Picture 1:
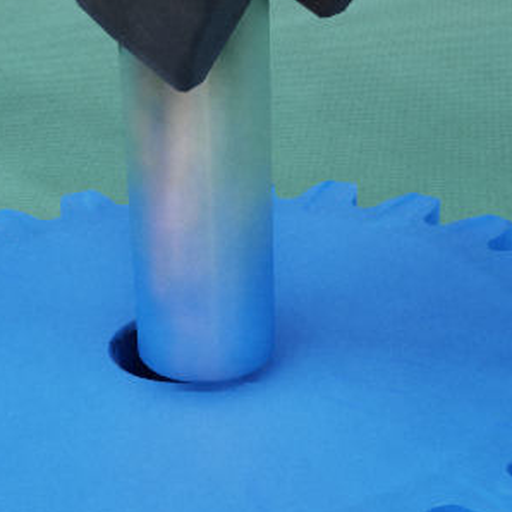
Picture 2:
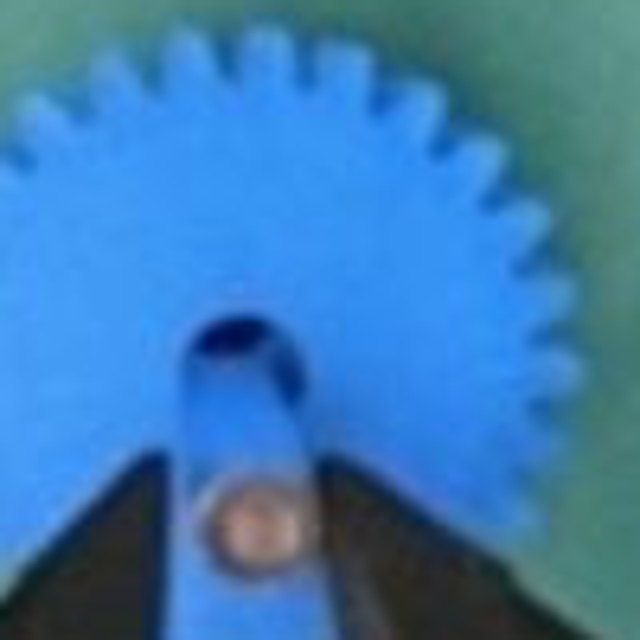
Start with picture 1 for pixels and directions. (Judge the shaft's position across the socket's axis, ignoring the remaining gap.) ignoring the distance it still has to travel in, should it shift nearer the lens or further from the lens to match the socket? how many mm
further from the lens, 4 mm
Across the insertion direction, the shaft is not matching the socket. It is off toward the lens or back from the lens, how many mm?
Toward the lens, 4 mm.
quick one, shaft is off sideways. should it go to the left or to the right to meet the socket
to the left
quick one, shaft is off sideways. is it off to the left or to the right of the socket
to the right
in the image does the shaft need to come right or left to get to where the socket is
left
